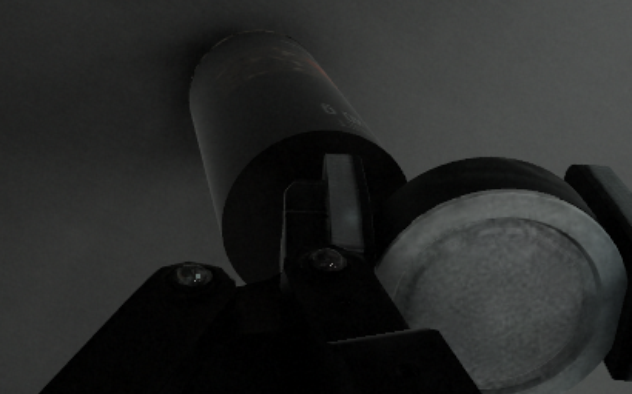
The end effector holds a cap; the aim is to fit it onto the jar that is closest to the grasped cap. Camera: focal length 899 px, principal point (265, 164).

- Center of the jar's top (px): (318, 222)
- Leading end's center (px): (477, 268)
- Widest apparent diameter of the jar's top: 194 px
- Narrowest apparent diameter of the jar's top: 171 px
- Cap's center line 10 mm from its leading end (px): (491, 301)
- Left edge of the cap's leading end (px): (355, 267)
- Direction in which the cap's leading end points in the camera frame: [-0.01, -0.41, 0.91]
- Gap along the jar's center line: 38.9 mm
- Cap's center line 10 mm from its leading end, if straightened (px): (500, 298)
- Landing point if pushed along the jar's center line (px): (407, 179)
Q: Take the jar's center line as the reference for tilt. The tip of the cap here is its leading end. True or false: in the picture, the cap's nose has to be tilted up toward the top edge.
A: False
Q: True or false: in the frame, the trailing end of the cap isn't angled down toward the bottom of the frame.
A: False
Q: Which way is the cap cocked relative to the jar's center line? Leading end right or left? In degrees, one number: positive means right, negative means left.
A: 8
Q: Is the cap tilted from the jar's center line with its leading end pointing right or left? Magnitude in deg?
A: Right, 8°
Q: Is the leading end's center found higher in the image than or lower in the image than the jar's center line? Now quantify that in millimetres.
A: Higher, 8.3 mm
